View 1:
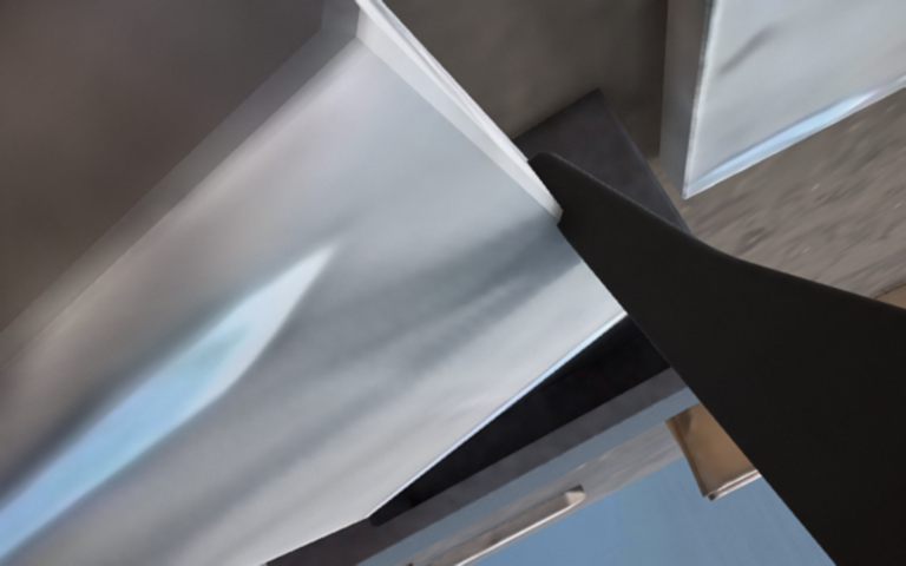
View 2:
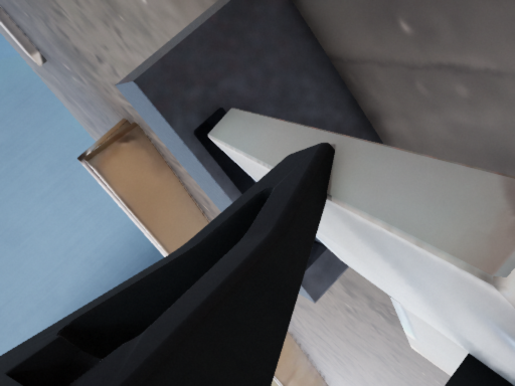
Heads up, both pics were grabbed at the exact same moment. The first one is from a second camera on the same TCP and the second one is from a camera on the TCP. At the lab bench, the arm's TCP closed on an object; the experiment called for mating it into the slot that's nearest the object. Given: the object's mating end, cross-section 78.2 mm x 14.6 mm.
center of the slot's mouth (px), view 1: (507, 416)
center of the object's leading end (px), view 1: (481, 385)
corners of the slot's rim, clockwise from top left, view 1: (347, 467), (646, 298), (683, 360), (373, 529)
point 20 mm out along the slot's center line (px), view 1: (481, 407)
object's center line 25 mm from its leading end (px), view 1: (447, 389)
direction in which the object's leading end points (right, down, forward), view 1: [0.29, 0.08, 0.95]
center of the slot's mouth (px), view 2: (265, 193)
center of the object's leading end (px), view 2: (289, 187)
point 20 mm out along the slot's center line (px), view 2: (288, 200)
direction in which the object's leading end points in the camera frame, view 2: [-0.29, -0.20, 0.94]
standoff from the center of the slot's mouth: 11 mm
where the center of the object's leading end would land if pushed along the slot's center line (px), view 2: (276, 184)
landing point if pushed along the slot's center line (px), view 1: (495, 391)

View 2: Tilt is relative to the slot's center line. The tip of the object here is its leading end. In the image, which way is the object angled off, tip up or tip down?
Tip up

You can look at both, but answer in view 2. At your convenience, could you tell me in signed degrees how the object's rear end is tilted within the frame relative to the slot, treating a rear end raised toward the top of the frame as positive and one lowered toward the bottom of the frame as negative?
-6°

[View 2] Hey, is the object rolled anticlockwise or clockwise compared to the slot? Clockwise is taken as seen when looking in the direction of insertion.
anticlockwise

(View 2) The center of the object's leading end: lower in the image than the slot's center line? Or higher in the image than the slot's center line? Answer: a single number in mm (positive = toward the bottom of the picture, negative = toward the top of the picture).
-5

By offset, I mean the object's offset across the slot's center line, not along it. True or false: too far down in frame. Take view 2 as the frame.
False

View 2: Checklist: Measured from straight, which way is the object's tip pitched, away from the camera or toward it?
The tip is pitched 7° away from the camera.

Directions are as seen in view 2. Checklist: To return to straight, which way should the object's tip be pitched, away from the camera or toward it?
The tip should be pitched 7° toward the camera.

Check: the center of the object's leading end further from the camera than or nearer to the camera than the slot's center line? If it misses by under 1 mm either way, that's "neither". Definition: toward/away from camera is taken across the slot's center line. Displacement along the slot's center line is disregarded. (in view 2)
further

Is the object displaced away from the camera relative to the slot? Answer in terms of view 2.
Yes

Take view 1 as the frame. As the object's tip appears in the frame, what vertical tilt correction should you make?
Tip tilted down

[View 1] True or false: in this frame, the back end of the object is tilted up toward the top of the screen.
False

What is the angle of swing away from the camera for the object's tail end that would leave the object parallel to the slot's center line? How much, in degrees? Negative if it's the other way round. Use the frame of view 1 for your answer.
+5
